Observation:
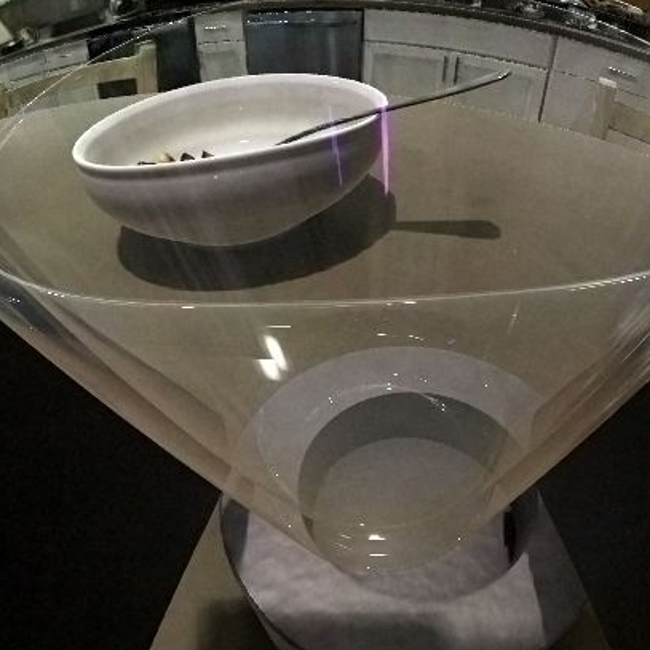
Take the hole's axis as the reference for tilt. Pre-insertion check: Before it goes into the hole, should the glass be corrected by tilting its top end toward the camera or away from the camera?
Its top end should be tilted 8° away from the camera.
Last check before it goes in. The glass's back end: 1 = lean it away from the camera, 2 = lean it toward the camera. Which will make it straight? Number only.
1
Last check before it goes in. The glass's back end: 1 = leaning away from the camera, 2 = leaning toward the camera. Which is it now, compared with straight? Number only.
2
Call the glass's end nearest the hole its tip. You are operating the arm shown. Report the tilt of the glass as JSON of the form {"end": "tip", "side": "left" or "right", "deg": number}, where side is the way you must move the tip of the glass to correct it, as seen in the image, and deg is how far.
{"end": "tip", "side": "left", "deg": 3}
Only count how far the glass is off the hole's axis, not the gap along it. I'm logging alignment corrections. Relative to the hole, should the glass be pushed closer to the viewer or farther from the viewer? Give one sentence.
It should be pushed farther from the viewer.
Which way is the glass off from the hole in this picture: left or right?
left
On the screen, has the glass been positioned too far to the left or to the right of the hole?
It has been positioned too far to the left.
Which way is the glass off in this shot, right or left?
It's off to the left.
